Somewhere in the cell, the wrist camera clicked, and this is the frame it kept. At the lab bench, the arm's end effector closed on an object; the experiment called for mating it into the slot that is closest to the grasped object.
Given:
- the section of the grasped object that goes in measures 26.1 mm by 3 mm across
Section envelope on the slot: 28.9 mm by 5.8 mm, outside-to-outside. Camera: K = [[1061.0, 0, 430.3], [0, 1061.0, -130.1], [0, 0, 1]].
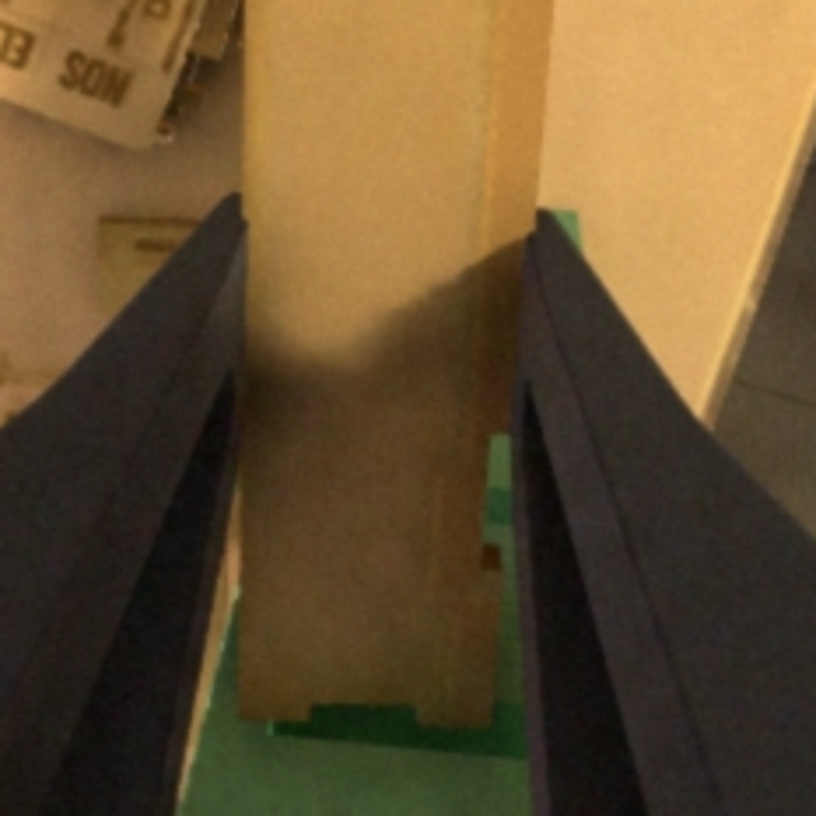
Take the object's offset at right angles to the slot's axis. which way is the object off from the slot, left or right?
left
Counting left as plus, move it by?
-5 mm
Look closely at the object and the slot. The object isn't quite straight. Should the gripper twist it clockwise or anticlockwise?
clockwise
